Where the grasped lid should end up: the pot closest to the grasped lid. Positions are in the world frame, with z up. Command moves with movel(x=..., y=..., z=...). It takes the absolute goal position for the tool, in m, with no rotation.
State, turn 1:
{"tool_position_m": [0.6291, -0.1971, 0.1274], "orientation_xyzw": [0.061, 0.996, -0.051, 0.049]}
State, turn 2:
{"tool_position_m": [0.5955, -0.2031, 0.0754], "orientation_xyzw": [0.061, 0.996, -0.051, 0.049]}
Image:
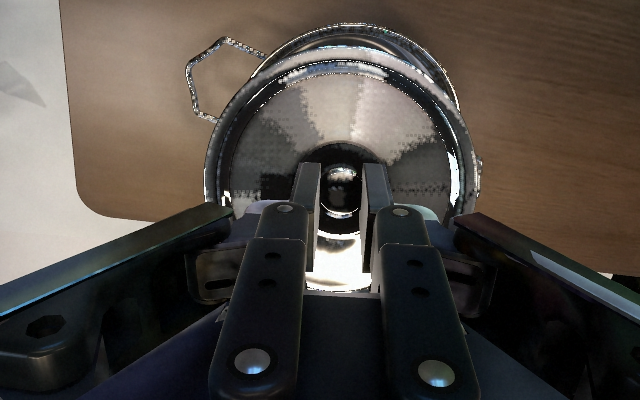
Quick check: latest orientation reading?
[0.061, 0.996, -0.051, 0.049]
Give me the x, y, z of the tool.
[0.5955, -0.2031, 0.0754]
